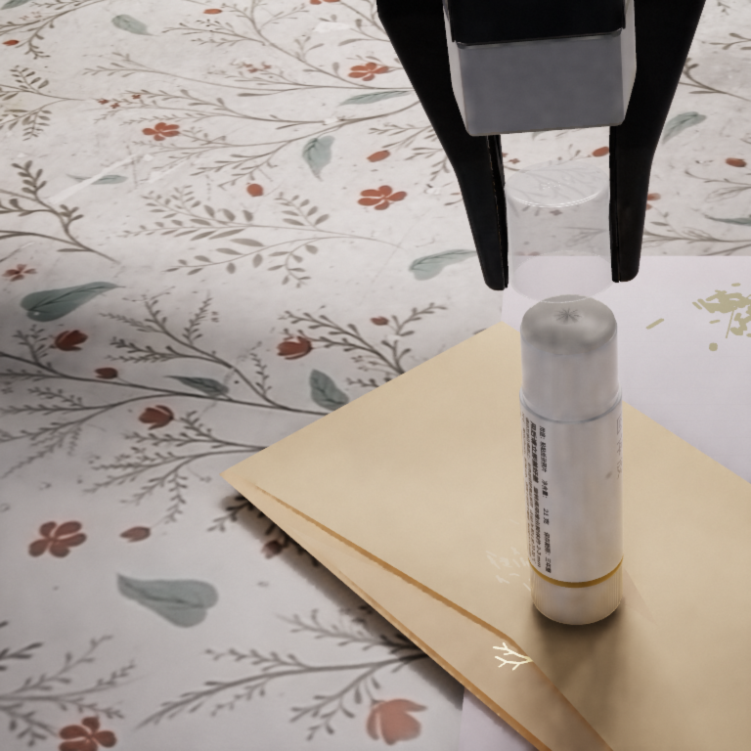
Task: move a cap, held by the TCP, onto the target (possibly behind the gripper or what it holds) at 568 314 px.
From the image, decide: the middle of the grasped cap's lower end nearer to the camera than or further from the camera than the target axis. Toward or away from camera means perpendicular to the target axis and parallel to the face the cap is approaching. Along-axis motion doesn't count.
further

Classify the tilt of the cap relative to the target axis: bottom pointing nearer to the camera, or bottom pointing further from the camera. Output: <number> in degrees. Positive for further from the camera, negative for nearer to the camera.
-5

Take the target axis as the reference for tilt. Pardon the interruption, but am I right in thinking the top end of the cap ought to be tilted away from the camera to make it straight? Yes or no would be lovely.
No

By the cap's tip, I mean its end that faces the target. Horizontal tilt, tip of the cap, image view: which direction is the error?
Right

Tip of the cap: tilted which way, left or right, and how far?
2° to the right
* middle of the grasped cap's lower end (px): (563, 276)
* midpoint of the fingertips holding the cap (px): (562, 272)
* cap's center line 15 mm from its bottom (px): (559, 221)
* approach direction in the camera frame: [0.08, 0.79, 0.60]
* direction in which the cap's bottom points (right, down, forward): [0.11, 0.84, 0.52]
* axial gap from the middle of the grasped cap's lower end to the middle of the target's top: 5 mm
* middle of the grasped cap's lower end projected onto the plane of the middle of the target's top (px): (563, 293)
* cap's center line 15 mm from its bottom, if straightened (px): (561, 224)
